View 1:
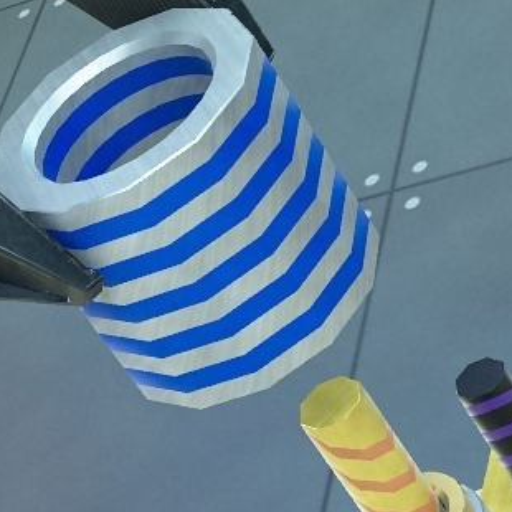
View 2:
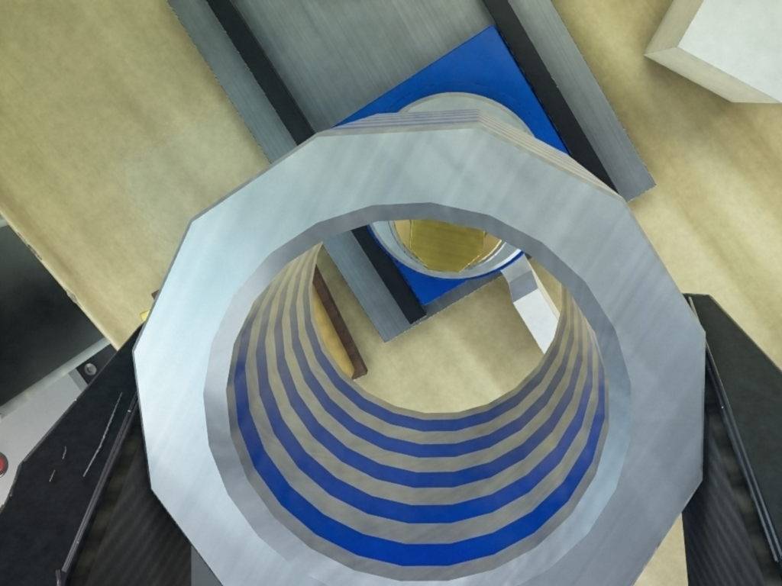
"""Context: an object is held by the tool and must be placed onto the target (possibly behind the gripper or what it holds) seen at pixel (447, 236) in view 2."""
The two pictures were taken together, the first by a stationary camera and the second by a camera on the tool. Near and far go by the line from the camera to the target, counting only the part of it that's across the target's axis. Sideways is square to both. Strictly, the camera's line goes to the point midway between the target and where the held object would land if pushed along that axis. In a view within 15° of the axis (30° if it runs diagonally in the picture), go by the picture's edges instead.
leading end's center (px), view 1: x=252, y=301
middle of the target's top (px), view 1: x=328, y=401
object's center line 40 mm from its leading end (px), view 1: x=130, y=124
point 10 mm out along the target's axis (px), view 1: x=301, y=362
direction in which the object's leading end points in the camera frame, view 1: [0.45, 0.71, 0.54]
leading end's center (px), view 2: x=436, y=292
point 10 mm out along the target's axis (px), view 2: x=445, y=247
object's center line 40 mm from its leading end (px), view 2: x=416, y=398
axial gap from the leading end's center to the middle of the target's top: 23.0 mm
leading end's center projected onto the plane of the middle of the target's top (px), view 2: x=440, y=260
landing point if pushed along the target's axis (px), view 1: x=316, y=394
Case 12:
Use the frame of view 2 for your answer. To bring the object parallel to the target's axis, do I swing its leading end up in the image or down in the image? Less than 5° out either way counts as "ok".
ok
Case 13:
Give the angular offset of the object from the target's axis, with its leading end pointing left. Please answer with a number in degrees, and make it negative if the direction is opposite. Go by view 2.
-1
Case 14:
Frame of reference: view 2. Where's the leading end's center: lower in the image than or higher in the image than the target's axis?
lower
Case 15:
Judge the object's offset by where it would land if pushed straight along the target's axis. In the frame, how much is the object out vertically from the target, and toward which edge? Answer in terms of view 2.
3.8 mm, toward the bottom edge
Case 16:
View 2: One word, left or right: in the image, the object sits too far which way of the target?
left
